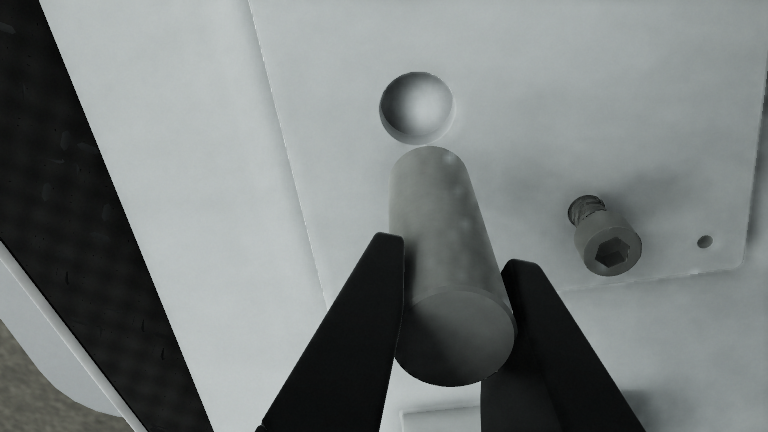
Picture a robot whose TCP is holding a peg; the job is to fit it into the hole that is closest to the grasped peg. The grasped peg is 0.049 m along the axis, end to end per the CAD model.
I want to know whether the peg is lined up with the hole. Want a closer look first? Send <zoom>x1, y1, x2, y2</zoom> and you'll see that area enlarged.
<zoom>270, 0, 640, 370</zoom>
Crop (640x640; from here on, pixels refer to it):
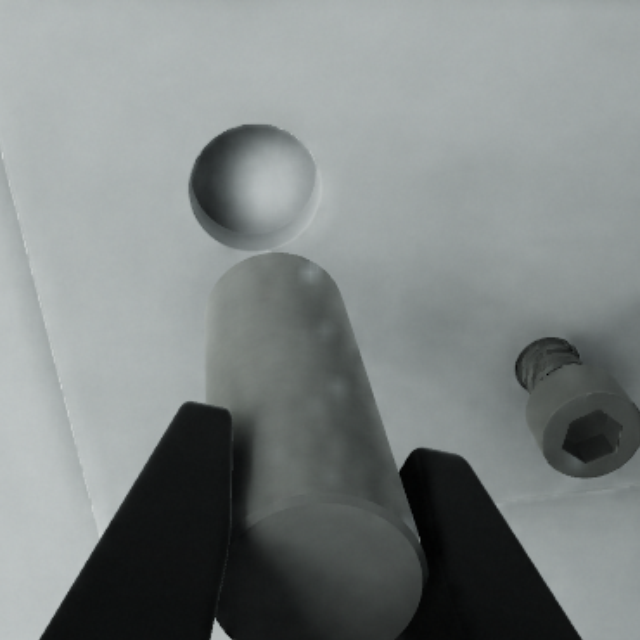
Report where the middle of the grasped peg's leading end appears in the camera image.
[274, 317]
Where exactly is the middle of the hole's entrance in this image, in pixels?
[254, 190]
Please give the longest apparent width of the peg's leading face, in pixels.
140
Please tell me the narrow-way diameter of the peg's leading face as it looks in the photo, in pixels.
127
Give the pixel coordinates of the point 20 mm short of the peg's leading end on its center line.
[287, 399]
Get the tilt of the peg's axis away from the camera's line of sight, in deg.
24
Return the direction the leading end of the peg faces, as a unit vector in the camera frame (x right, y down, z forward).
[0.00, -0.45, 0.89]
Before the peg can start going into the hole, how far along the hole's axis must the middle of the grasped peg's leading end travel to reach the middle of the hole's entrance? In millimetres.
23.4 mm
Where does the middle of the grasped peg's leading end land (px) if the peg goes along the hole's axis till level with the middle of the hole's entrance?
[266, 246]
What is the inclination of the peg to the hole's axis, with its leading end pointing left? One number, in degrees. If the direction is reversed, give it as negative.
1
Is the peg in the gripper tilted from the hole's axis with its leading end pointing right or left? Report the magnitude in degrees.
1° left
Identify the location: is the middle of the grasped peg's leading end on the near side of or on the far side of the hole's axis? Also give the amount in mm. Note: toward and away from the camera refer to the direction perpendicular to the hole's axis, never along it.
8.0 mm to the far side
